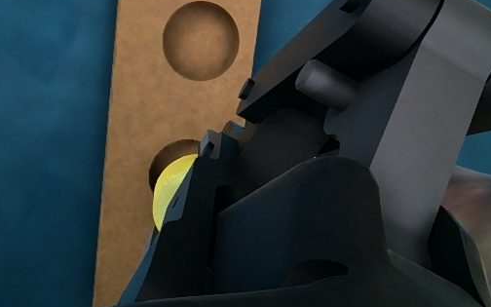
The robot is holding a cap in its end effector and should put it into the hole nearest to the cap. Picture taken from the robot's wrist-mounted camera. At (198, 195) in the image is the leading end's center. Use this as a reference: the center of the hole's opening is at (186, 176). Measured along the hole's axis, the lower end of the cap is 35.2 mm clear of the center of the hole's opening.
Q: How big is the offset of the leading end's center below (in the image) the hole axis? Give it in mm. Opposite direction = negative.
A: -3.5
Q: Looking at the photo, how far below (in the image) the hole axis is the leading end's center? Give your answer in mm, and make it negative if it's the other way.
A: -3.5
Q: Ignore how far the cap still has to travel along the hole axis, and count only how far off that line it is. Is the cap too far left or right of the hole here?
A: left
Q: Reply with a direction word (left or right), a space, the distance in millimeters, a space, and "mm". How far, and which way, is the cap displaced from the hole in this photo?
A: left 2.5 mm
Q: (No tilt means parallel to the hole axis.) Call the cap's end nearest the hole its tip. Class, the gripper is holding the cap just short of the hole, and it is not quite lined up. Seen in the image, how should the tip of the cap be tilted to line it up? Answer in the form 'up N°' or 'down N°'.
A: down 4°
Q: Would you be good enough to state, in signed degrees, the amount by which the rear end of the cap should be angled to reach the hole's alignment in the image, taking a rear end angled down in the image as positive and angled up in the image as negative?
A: -4°
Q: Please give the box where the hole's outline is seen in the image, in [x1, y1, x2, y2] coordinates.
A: [148, 139, 222, 212]
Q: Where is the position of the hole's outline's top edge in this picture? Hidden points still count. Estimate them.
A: (186, 139)
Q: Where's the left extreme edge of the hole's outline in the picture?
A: (148, 178)
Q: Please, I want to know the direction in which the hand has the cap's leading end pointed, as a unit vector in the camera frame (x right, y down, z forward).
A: [-0.02, -0.25, 0.97]
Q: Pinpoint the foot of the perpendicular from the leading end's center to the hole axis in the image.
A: (205, 204)
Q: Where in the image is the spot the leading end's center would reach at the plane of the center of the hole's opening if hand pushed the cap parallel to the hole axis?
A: (179, 168)
